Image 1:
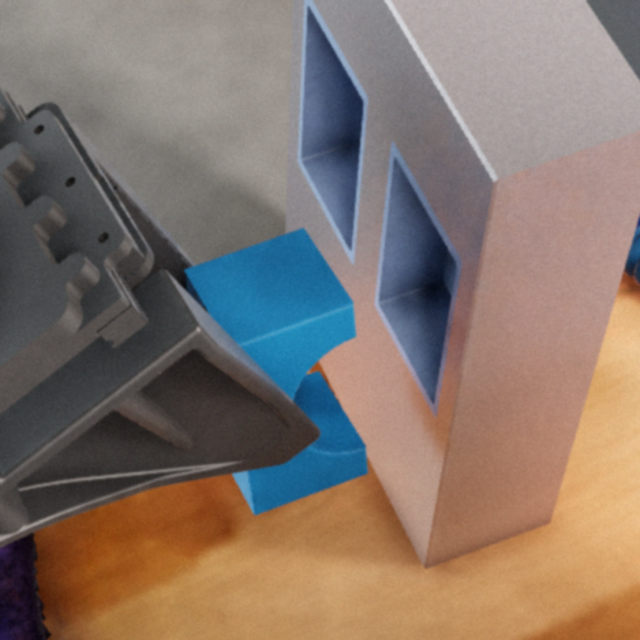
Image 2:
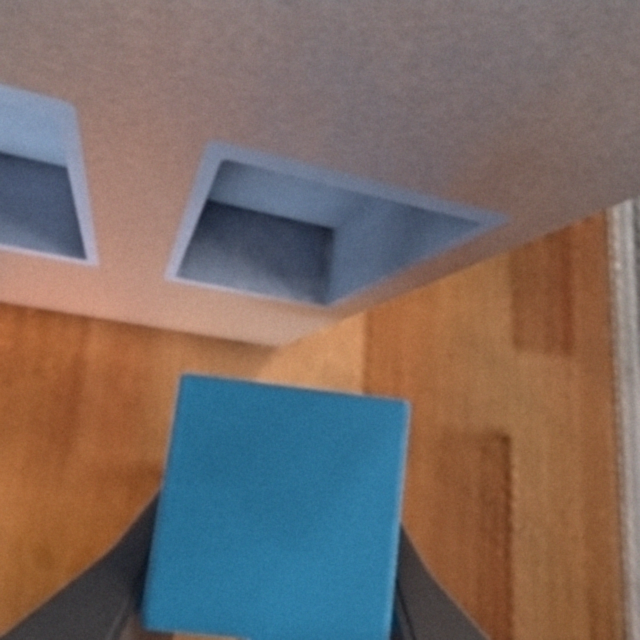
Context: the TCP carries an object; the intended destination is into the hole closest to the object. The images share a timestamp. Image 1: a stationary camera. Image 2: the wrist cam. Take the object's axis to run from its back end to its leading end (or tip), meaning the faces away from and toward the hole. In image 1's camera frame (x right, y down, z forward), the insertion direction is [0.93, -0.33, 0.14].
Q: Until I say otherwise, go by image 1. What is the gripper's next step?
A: Roll the object 14 deg clockwise, as seen from its back end. Move the object 9.3 mm toward the top of the picture and 5.3 mm nearer to the camera. Then guide it straight in.
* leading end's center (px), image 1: (336, 353)
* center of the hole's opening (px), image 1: (414, 285)
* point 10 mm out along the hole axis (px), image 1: (376, 298)
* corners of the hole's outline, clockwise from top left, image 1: (394, 154), (456, 264), (433, 405), (378, 303)
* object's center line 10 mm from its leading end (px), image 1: (298, 366)
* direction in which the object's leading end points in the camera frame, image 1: [0.93, -0.33, 0.14]
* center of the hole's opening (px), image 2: (291, 256)
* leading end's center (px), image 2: (290, 396)
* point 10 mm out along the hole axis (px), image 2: (283, 315)
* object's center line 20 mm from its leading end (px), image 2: (275, 514)
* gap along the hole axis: 22.4 mm
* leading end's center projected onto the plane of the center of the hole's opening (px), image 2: (306, 275)
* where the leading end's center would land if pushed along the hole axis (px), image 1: (421, 323)
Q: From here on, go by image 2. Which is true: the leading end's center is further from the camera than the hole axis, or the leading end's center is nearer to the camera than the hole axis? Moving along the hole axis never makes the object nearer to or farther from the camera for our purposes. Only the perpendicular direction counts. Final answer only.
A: further
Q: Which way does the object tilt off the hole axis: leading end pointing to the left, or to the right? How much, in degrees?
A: 0 deg
